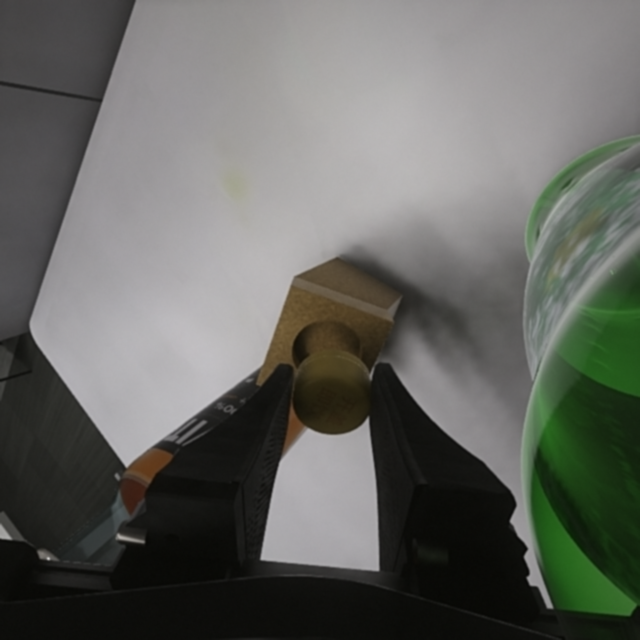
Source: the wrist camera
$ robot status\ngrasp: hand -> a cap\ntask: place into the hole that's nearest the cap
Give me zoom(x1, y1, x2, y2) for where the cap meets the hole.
zoom(260, 280, 410, 430)
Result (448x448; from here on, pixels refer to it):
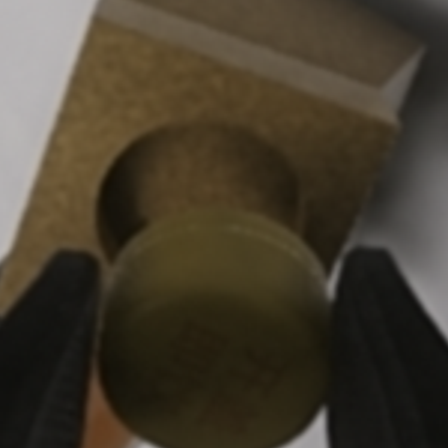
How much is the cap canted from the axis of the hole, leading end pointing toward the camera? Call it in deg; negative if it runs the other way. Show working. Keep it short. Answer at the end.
If it were straight, the cap would be seen about 29° from end-on
It's seen about 38° from end-on
Its tail end leans 38 - 29 = 9° away from the camera, so its leading end points toward the camera
Answer: +9
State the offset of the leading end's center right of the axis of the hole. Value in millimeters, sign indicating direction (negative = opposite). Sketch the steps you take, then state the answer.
Leading end at x=217, y=300, hole at x=200, y=218
Gap along the axis ≈ 27.8 mm
Pushed straight in, it lands at x=213, y=218
Its miss has a component of 13.5 px right
Scale that way ≈ 6.05 px/mm
Offset = 13.5 / 6.05 = 2.2 mm
Answer: +2.2
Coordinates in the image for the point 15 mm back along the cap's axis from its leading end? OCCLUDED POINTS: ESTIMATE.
x=213, y=374
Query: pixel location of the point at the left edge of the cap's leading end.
x=107, y=299
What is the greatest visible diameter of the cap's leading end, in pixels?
223 px
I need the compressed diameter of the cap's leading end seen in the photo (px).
177 px
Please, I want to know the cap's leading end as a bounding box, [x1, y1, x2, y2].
[107, 207, 330, 385]
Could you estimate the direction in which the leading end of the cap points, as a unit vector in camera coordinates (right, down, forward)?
[0.07, -0.47, 0.88]
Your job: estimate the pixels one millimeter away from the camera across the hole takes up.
5.5
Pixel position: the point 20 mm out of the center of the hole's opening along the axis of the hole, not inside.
x=201, y=274
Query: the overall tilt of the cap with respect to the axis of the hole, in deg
10 degrees
